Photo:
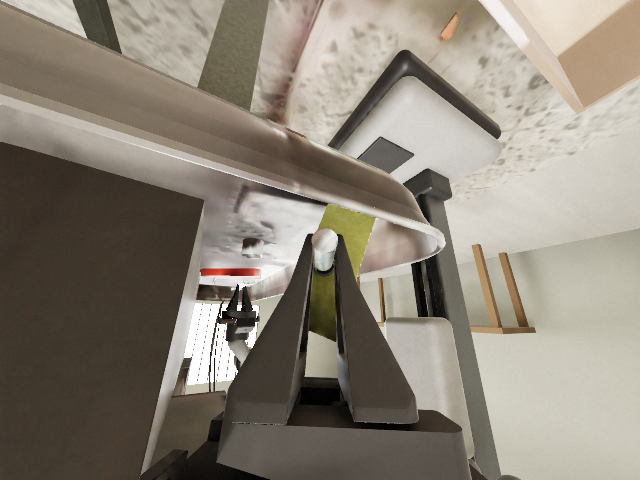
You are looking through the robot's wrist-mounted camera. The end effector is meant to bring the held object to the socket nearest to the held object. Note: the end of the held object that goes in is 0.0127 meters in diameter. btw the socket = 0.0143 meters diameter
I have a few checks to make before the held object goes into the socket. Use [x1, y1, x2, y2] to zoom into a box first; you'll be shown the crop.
[260, 200, 360, 300]
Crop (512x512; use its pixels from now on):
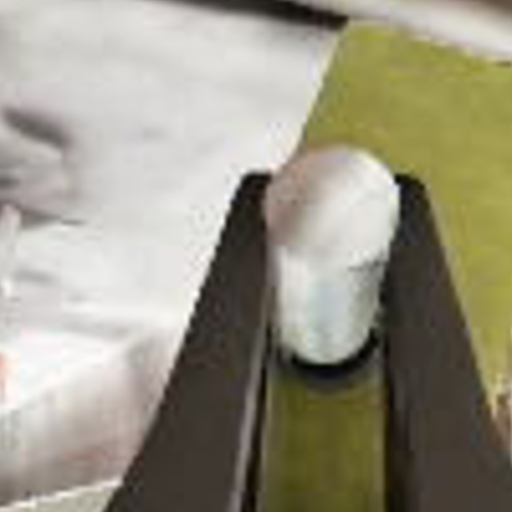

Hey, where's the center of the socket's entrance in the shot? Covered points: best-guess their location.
(327, 327)

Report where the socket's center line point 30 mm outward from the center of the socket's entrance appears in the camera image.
(310, 262)

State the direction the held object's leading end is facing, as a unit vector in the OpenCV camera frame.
[0.00, 0.39, 0.92]

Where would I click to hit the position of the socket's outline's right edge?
(380, 326)

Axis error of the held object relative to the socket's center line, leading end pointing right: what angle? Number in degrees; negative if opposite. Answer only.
-5

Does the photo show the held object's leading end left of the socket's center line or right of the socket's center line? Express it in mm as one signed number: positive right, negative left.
-0.2

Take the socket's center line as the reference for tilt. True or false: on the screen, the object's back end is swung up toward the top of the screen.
True

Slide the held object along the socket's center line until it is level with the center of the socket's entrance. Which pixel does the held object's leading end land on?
(326, 327)

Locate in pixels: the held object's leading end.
(324, 321)

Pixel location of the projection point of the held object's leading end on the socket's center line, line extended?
(326, 321)

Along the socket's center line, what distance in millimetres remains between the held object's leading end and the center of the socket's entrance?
Unclear when looking along the axis: probably 0 to 16 mm. A side view would settle it.
